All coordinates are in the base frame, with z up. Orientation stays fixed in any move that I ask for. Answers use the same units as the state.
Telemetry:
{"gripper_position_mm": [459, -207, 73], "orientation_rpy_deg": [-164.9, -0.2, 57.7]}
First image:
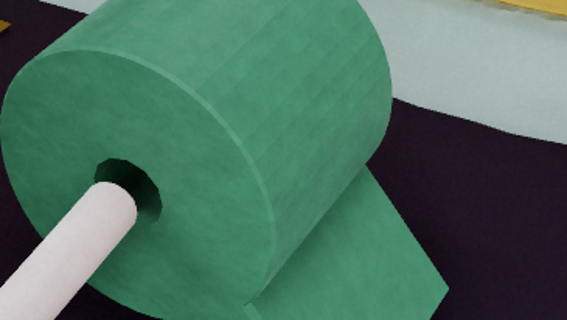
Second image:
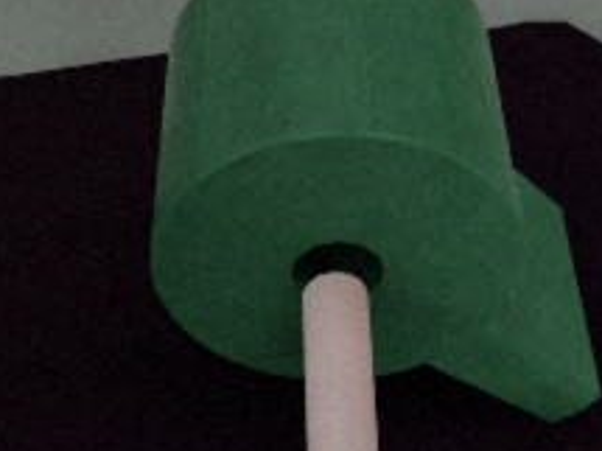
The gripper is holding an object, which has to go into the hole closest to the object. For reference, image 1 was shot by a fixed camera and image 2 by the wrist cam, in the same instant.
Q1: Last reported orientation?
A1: [-164.9, -0.2, 57.7]
